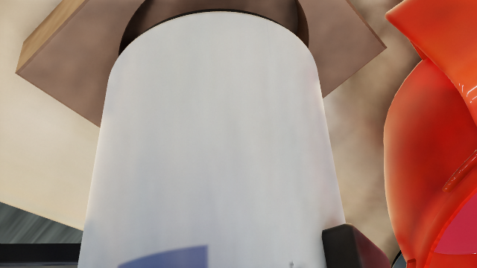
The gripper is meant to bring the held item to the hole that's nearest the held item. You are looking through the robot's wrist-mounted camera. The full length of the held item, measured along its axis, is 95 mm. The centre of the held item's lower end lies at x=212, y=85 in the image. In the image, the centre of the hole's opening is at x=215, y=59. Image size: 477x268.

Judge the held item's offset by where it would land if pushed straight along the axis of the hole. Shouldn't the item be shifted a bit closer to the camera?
No
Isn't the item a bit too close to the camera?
Yes
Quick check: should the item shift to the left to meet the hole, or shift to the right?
It should shift to the right.
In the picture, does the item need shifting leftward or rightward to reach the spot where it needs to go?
It needs shifting rightward.
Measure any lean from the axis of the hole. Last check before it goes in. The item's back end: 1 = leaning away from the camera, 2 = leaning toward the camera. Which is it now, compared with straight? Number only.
1
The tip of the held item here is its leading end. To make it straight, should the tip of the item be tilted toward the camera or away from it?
The tip should be tilted 12.1° away from the camera.
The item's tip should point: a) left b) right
a
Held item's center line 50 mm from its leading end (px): x=215, y=219
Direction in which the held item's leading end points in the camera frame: [-0.05, -0.79, 0.61]
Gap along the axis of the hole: 17.0 mm
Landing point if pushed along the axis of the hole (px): x=205, y=59
